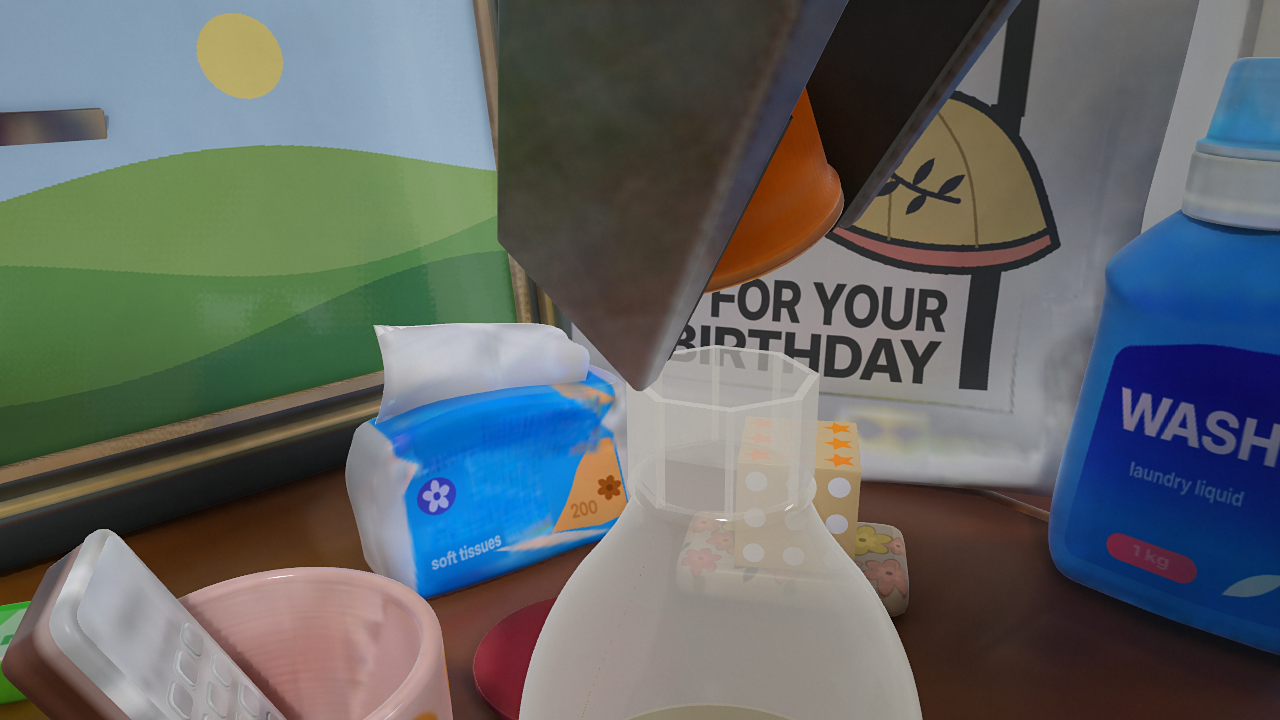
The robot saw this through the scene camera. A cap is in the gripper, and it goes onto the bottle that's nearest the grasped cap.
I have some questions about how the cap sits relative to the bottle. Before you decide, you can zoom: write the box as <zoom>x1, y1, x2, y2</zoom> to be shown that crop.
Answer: <zoom>480, 70, 890, 480</zoom>
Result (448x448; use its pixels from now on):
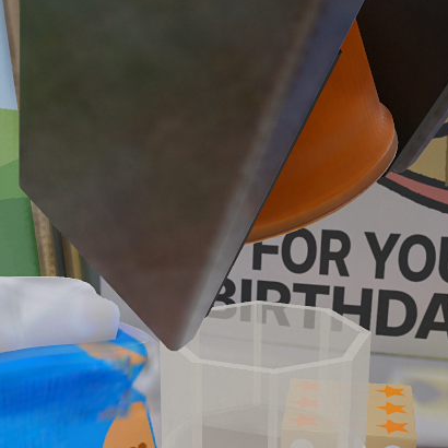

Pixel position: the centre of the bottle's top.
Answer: [265, 332]

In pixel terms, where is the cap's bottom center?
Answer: [266, 178]

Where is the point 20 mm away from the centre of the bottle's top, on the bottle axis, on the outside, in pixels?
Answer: [269, 187]

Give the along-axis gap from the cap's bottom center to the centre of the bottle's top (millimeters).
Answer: 21.3

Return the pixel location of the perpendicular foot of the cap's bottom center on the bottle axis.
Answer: [269, 176]

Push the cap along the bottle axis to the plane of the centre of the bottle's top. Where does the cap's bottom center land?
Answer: [262, 335]

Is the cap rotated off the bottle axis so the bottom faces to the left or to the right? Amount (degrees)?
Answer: 18° right

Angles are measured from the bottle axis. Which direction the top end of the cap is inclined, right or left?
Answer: It is inclined to the left.

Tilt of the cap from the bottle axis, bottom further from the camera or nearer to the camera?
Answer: further

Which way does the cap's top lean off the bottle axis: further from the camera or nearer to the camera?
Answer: nearer

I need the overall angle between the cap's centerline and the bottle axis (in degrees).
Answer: 23
